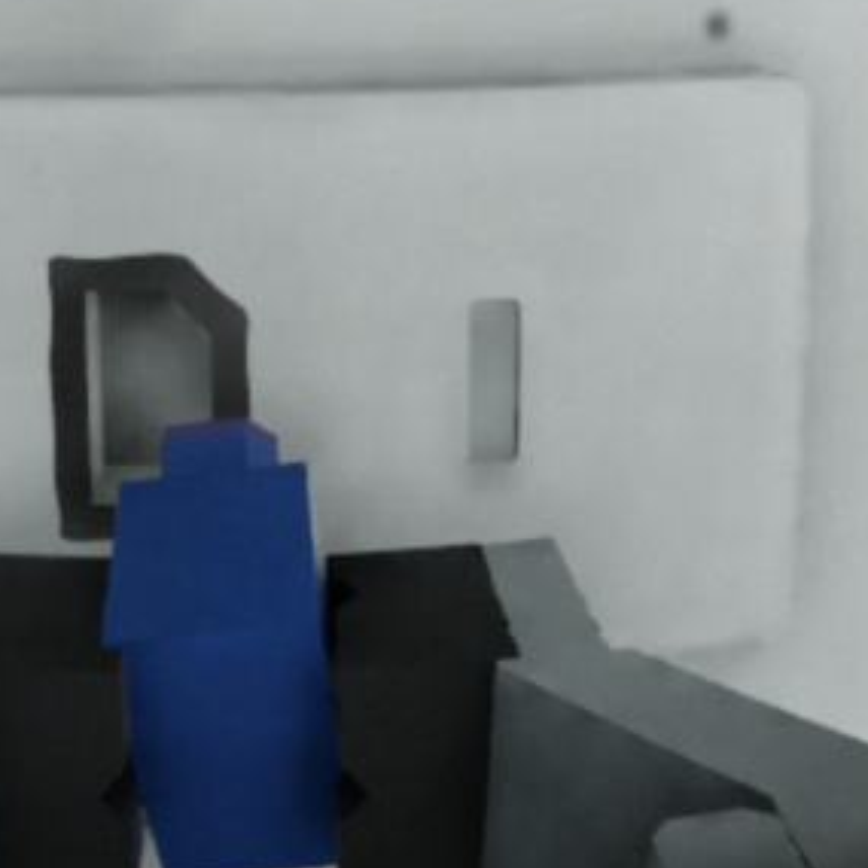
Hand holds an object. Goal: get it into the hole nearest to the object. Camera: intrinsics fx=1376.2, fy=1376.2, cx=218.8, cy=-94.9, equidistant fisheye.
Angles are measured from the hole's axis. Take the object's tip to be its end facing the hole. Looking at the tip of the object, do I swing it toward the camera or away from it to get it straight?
Away

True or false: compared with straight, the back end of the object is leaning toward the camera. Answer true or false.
false

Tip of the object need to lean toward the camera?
No

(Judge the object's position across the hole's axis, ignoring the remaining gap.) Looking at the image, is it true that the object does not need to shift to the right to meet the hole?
Yes

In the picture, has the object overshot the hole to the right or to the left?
It has overshot to the right.

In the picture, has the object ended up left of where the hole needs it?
No

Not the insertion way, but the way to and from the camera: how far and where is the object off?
5.6 mm too far from the camera

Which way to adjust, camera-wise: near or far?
Near.

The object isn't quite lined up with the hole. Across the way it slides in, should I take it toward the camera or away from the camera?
toward
